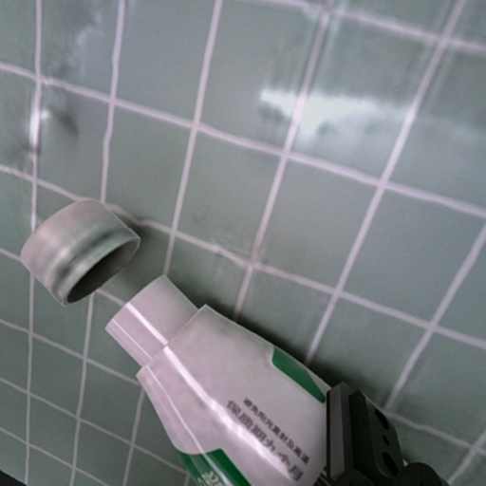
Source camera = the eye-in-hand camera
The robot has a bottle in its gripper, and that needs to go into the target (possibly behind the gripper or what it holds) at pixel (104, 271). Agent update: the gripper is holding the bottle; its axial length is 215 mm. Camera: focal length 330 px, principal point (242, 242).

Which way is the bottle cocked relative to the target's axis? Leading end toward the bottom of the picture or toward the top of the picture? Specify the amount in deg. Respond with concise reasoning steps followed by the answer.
Leading end at (136, 301)
50 mm back along its center line: (224, 391)
If it were straight, that would be at (226, 388)
The difference has a component of 2.9 px toward the bottom of the picture
At about 2.68 px/mm, that's 2.9 / 2.68 = 1.1 mm
Its tail end leans asin(1.1 / 50) = 1° that way, so its leading end points toward the top of the picture
So: 1° up

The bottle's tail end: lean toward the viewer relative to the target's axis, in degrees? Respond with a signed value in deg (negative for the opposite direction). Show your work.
Leading end at (136, 301)
50 mm back along its center line: (224, 391)
If it were straight, that would be at (226, 388)
The difference has a component of 0.3 px toward the viewer
At about 0.64 px/mm, that's 0.3 / 0.64 = 0.5 mm
Its tail end leans asin(0.5 / 50) = 1° that way, so its leading end points away from the viewer
So: 1
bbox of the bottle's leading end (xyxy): [105, 274, 164, 329]
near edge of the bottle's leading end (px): (132, 297)

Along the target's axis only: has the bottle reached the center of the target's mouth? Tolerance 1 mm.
no
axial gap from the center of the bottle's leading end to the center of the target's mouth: 17.0 mm
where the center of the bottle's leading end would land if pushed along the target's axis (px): (105, 271)
